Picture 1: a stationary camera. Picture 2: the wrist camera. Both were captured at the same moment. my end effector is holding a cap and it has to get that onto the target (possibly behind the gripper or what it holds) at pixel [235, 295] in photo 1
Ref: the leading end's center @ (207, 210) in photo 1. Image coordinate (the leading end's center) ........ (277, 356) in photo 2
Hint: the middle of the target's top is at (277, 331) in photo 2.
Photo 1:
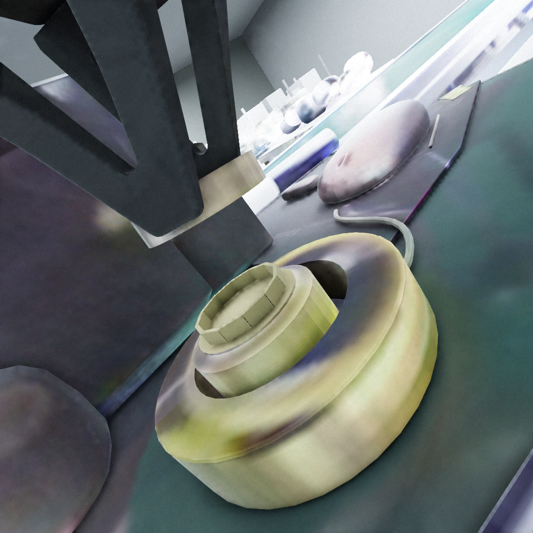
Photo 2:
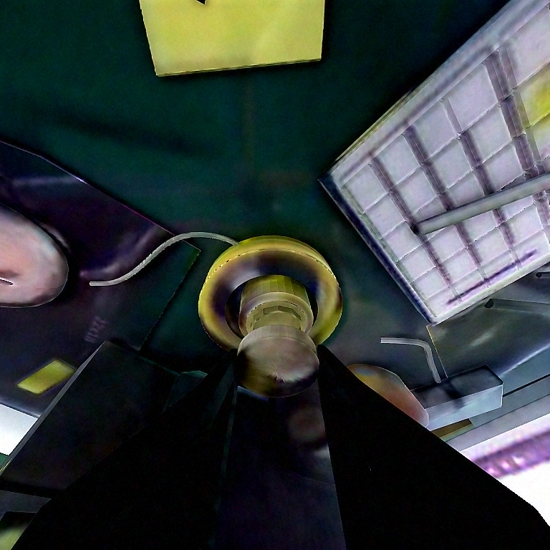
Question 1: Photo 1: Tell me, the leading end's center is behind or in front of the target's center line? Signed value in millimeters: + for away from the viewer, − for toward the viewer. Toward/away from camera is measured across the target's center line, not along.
-4.2

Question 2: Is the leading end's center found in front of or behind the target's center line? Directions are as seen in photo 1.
in front

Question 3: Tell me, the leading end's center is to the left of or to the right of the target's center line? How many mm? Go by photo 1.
10.0 mm right

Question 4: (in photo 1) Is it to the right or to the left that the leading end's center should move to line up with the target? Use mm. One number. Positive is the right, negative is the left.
-10.0

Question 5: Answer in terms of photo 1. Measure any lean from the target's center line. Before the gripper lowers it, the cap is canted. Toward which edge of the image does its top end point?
Right

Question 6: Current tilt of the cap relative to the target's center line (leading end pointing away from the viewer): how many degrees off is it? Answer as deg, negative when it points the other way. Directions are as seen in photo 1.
0

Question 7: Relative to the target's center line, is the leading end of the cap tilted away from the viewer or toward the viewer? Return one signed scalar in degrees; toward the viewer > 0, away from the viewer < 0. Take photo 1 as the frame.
0

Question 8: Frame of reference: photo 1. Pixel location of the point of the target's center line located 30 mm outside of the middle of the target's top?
(175, 224)

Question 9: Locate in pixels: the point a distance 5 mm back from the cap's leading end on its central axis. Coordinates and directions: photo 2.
(277, 364)

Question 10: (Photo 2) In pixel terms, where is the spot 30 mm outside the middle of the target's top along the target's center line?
(280, 373)

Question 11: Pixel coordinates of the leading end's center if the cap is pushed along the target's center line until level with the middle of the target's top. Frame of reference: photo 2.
(274, 318)

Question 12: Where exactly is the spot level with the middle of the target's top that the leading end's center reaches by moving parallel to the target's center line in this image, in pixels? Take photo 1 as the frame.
(261, 279)

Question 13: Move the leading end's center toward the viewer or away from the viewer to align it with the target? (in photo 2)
away

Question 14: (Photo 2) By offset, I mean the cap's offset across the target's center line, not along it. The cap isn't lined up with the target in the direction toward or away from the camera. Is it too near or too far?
Too near

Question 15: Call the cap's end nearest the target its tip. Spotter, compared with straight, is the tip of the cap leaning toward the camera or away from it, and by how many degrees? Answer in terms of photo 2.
Away from the camera, 5°

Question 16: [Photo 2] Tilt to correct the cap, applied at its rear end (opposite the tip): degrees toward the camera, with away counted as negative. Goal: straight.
-5°
